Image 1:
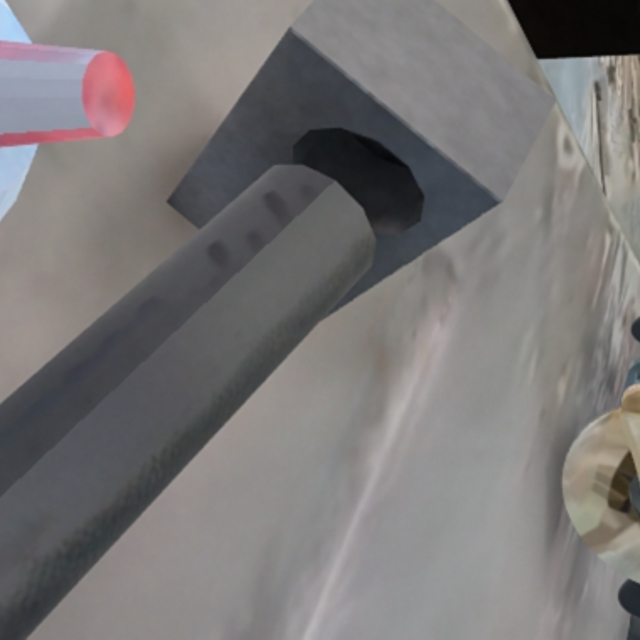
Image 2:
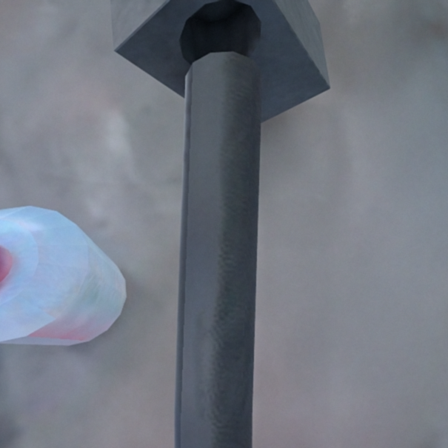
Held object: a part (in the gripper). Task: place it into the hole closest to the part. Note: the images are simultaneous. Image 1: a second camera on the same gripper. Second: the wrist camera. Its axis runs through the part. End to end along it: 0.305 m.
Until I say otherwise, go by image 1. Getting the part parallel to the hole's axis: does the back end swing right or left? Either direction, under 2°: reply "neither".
Right
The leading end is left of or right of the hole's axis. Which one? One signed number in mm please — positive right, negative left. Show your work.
Leading end at (315, 220), hole at (355, 182)
Gap along the axis ≈ 16.9 mm
Pushed straight in, it lands at (342, 182)
Its miss has a component of 11.3 px left
Scale that way ≈ 3.57 px/mm
Offset = 11.3 / 3.57 = 3.2 mm
So: -3.2
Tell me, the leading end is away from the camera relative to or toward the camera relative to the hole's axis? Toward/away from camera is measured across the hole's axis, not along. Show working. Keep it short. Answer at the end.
Image 1: leading end at (315, 220), hole at (355, 182)
Image 2: leading end at (223, 80), hole at (220, 40)
Let g be the gap along the axis, d the offset away from image 1's camera, and s the offset to the right in image 1
s ≈ -3.2 mm
In image 1 it looks 14.5 mm out along the axis: 0.75 g + 0.66 d + 0.01 s = 14.5
In image 2 it looks -0.5 mm across the axis (right is positive): 0.66 d + 0.75 s = -0.5
Solving: g = 16.8 mm, d = 2.9 mm
So: Away
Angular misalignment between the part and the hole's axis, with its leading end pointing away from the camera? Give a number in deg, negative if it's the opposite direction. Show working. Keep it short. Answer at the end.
Leading end at (315, 220)
50 mm back along its center line: (201, 333)
If it were straight, that would be at (219, 355)
The difference has a component of 5.2 px toward the camera
At about 1.87 px/mm, that's 5.2 / 1.87 = 2.8 mm
Its back end leans asin(2.8 / 50) = 3° that way, so its leading end points away from the camera
So: 3
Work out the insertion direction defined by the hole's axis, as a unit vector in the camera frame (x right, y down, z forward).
[0.54, -0.66, 0.52]
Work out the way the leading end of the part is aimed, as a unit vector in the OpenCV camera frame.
[0.63, -0.55, 0.55]
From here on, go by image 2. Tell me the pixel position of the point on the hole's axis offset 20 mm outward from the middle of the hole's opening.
(224, 79)
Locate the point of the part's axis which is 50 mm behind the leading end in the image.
(221, 184)
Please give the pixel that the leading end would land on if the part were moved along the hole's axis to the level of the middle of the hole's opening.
(220, 48)
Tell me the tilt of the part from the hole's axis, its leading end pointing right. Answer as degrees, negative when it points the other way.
8
